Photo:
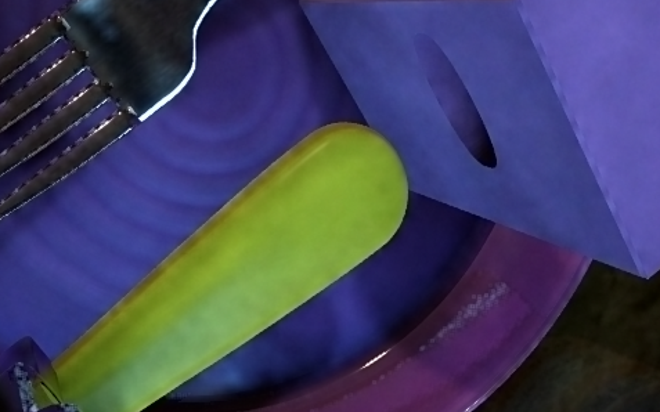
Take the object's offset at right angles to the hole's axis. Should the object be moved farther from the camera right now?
Yes
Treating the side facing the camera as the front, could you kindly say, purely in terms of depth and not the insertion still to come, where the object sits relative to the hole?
In front of it
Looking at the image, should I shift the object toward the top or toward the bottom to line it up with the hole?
Shift it toward the top of the image.
